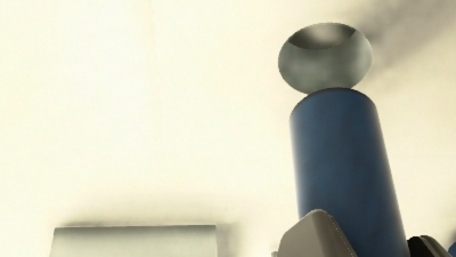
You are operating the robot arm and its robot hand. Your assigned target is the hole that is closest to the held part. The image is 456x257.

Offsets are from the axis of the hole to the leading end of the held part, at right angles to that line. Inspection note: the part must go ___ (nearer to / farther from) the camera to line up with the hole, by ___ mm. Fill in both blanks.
Nearer to, 4.1 mm
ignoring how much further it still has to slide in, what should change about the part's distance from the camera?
make it closer
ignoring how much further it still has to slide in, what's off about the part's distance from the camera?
it's too far
